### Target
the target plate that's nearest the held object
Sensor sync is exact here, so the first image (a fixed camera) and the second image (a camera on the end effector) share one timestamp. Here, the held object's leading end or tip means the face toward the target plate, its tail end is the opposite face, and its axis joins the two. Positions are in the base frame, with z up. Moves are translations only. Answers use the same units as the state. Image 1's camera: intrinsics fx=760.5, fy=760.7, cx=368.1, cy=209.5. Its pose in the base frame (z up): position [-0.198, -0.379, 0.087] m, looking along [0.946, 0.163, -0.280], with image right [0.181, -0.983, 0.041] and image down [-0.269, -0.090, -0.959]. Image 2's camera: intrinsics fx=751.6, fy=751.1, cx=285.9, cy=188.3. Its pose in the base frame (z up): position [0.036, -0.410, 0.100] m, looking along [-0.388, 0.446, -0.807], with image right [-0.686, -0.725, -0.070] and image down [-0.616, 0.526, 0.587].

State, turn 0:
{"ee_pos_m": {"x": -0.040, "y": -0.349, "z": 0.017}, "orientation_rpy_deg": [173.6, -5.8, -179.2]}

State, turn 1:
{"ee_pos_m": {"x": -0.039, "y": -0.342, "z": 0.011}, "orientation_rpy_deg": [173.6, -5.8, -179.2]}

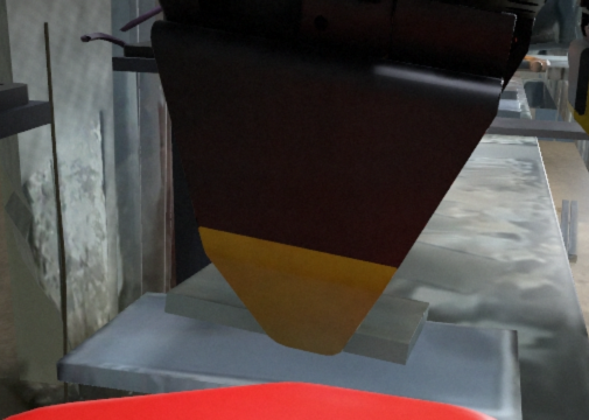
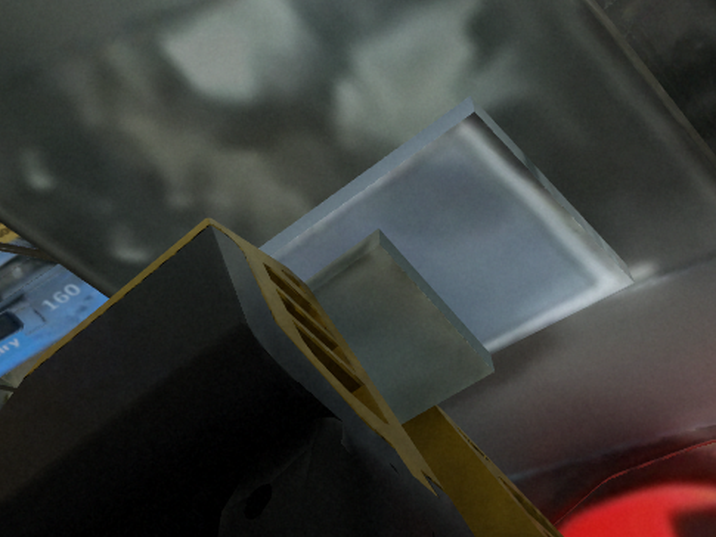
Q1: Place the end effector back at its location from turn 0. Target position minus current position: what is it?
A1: {"x": -0.001, "y": -0.007, "z": 0.006}
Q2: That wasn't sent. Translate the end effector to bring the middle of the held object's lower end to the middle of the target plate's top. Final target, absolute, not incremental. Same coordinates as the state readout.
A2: {"x": -0.039, "y": -0.343, "z": 0.004}
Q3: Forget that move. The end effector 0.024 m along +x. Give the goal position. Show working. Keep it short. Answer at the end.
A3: Now at {"x": -0.039, "y": -0.342, "z": 0.011}
Move by {"x": 0.024, "y": 0.000, "z": 0.000}
x: -0.039 + 0.024 = -0.015
y: -0.342 + 0.000 = -0.342
z: 0.011 + 0.000 = 0.011
=> {"x": -0.015, "y": -0.342, "z": 0.011}
